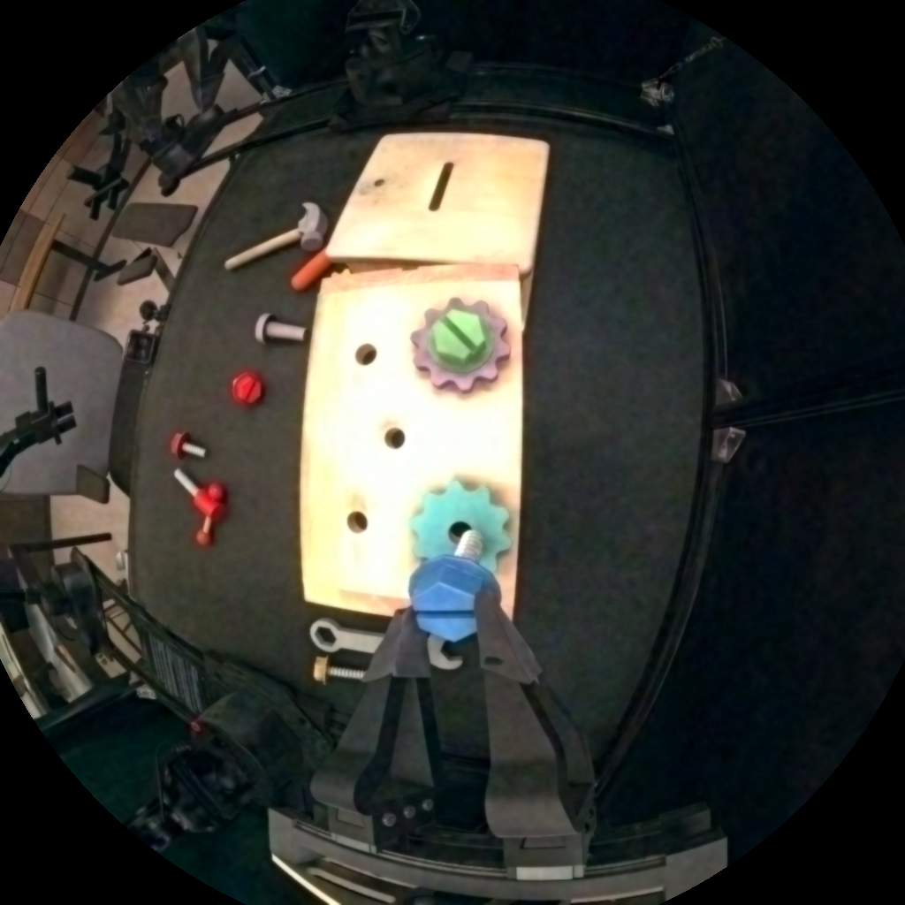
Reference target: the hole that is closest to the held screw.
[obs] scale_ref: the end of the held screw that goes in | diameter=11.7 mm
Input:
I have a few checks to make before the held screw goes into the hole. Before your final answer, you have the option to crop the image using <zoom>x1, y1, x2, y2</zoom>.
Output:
<zoom>420, 490, 520, 590</zoom>
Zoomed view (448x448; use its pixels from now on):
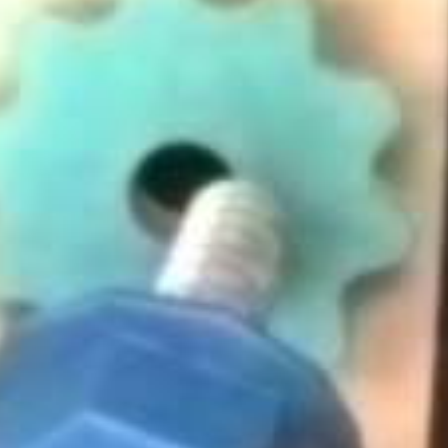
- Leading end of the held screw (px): (235, 219)
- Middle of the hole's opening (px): (182, 195)
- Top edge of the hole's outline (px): (182, 142)
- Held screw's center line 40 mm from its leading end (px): (163, 422)
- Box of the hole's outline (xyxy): [129, 143, 236, 246]
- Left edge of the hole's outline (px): (128, 194)
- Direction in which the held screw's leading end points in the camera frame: [0.21, -0.22, 0.95]
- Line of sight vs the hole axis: 13 degrees
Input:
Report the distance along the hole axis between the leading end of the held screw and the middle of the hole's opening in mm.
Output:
Can't tell exactly when looking along the axis: probably 0 to 12 mm. A side view would help.
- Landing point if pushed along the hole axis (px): (237, 215)
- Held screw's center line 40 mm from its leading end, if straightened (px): (203, 317)
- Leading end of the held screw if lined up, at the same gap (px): (180, 199)
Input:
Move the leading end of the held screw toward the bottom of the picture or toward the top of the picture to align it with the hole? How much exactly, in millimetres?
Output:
Up, 2.2 mm
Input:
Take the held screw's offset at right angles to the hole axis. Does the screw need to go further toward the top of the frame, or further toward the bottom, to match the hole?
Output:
Further toward the top
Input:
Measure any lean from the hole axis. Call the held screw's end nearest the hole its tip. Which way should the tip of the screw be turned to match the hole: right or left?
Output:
Left
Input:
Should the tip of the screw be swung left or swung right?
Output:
It should be swung left.
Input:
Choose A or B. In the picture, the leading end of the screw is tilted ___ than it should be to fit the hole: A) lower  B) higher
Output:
B
